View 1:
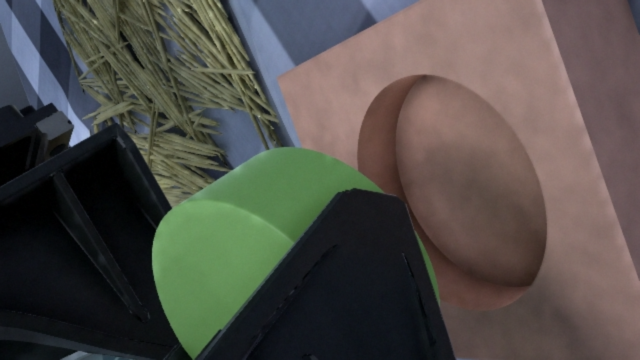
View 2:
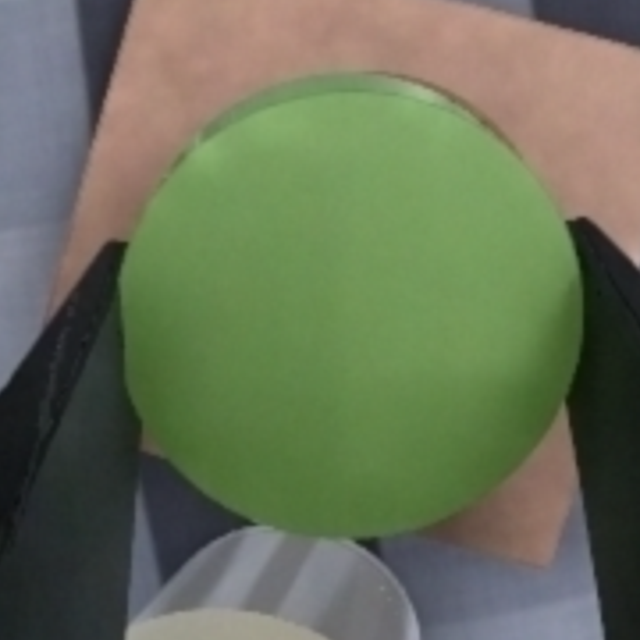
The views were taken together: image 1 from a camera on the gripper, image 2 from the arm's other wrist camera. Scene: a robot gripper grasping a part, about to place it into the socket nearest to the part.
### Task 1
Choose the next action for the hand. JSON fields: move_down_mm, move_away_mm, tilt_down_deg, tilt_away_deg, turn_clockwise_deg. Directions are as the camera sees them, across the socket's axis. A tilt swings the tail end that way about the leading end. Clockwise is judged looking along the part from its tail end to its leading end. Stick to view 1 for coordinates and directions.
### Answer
{"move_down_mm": -2.2, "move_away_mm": 0.0, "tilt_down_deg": -11, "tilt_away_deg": 8, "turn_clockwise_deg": 0}
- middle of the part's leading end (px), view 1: (325, 264)
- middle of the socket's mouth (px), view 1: (441, 195)
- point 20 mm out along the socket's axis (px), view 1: (374, 228)
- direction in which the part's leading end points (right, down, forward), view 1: [0.59, -0.44, 0.68]
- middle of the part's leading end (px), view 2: (344, 276)
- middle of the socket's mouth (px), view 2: (366, 252)
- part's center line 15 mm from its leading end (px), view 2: (348, 310)
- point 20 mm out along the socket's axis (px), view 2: (355, 255)
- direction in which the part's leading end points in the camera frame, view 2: [0.06, -0.10, 0.99]
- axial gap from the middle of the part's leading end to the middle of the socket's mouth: 0.034 m
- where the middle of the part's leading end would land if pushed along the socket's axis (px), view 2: (365, 267)
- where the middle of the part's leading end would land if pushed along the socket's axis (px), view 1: (445, 205)
